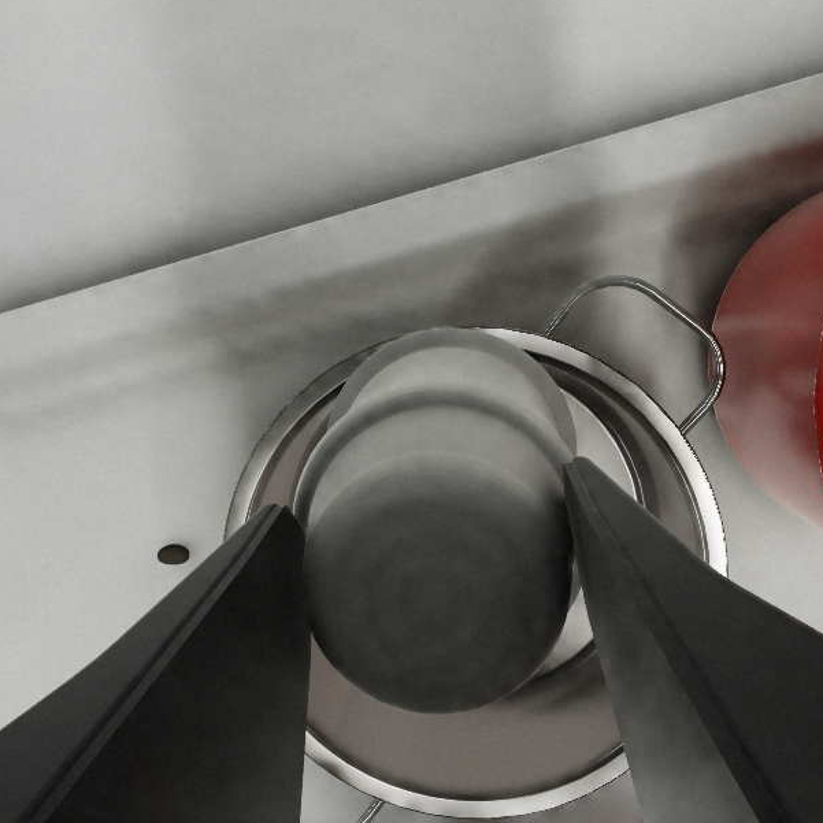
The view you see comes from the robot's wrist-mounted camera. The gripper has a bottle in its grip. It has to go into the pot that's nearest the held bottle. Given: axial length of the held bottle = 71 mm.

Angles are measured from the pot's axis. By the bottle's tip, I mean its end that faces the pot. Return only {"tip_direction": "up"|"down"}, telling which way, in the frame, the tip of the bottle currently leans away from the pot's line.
{"tip_direction": "up"}
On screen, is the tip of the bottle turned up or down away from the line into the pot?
up
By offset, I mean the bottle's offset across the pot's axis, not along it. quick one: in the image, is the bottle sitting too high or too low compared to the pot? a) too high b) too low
a
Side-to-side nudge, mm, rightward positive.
3.9 mm
